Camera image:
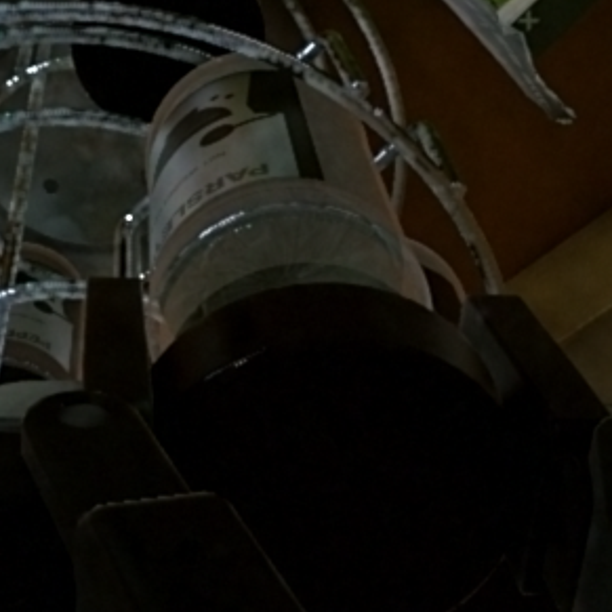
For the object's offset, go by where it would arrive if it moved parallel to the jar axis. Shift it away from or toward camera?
Away

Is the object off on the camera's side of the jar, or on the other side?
the camera's side
